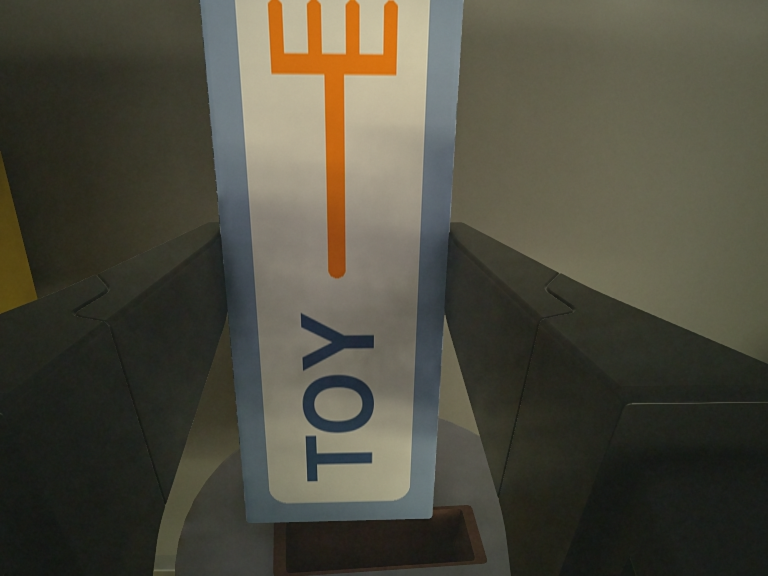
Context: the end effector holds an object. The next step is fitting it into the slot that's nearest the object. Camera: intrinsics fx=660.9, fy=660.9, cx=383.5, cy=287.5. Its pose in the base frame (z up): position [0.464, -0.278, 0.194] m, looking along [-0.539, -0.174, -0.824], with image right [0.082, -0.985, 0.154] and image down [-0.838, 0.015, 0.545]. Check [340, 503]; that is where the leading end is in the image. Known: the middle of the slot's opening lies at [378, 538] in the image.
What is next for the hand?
Tilt the object's rear end 4 degrees right and 8 degrees towards the camera, pivoting on its leading end. Roll it 5 degrees counterclockwise, as seen from its rear end. Shift the object 10 mm right. Then push it straight in.

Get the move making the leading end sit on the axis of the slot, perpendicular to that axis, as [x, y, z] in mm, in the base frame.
[0.0, -10.0, 1.0]

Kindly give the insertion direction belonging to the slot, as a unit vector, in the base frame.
[-1.00, 0.00, 0.00]

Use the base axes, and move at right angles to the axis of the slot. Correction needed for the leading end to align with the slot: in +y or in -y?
-y

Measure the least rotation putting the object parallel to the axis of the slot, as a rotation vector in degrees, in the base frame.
[0, -9, -2]

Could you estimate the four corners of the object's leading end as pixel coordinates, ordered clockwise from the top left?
[252, 487], [426, 483], [432, 519], [246, 524]

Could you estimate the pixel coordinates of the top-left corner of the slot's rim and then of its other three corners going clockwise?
[285, 517], [461, 508], [475, 560], [285, 573]

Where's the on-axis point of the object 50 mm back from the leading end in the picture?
[337, 311]

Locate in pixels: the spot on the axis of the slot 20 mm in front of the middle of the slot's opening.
[385, 483]

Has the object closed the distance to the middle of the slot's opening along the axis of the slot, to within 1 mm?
no

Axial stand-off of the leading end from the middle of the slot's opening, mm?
13 mm

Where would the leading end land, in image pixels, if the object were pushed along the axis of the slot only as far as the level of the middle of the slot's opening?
[337, 538]
